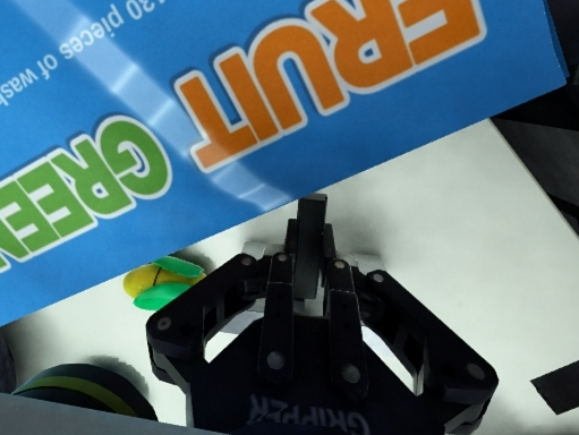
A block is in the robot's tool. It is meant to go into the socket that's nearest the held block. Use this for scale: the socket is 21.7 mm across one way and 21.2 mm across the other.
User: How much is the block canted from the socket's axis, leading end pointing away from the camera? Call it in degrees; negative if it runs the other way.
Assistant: -3

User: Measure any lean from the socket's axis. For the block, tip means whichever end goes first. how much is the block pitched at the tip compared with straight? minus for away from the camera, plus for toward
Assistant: +3°

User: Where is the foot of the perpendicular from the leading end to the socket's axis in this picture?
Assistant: [291, 285]

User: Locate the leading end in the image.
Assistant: [303, 290]

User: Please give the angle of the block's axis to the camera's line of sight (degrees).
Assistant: 55

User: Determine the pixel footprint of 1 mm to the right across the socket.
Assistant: 1.4

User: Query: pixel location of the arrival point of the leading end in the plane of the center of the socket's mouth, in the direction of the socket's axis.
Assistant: [301, 302]

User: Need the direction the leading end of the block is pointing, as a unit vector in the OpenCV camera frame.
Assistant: [-0.07, 0.98, 0.19]

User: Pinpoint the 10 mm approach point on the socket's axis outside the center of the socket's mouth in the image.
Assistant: [291, 285]

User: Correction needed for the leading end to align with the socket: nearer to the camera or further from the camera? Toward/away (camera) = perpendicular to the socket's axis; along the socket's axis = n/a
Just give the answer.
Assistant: further

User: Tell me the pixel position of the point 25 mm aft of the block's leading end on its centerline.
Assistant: [306, 257]
